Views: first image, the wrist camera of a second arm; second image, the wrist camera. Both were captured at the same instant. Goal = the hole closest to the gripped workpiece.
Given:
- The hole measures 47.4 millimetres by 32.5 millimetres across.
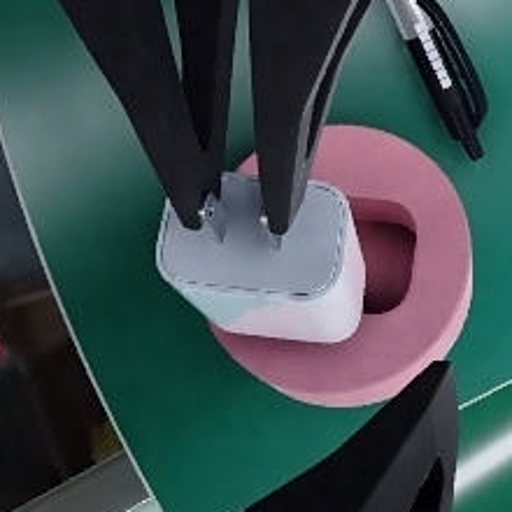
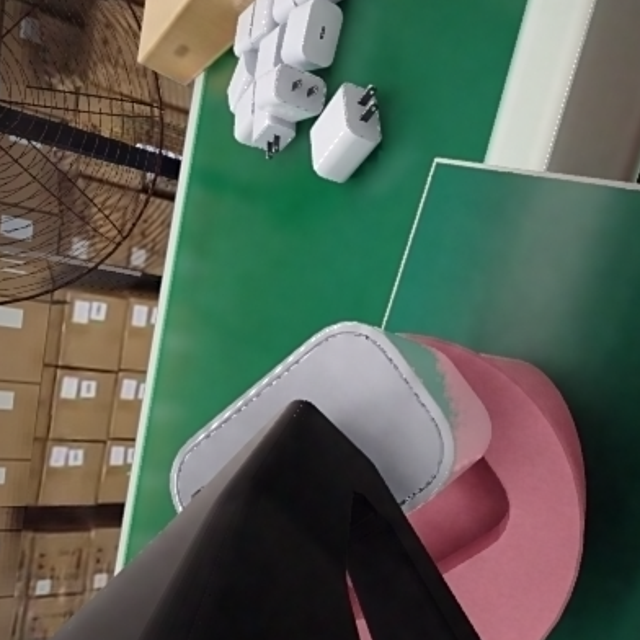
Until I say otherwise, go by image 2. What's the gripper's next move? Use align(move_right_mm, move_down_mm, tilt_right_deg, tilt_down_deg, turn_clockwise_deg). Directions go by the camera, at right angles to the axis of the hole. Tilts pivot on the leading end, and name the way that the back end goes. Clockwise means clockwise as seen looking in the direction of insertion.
align(-0.2, 15.5, 4, -1, 2)

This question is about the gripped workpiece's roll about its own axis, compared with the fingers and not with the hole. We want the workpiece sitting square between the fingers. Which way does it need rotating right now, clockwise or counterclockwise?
It needs rotating clockwise, by 2.6°.

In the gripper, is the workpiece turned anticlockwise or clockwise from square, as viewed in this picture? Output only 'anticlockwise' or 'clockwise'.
anticlockwise
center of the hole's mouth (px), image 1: [328, 250]
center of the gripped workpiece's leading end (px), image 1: [285, 288]
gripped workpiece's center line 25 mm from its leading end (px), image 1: [266, 258]
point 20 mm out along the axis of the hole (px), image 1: [312, 222]
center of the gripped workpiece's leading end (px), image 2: [385, 442]
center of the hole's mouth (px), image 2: [388, 514]
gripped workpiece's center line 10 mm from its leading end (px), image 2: [370, 446]
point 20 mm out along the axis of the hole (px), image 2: [365, 534]
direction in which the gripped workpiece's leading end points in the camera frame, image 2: [0.35, 0.01, 0.94]
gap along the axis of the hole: 4 mm
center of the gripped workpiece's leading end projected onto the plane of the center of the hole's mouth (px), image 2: [389, 441]
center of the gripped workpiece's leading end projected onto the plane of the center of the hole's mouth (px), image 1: [289, 292]
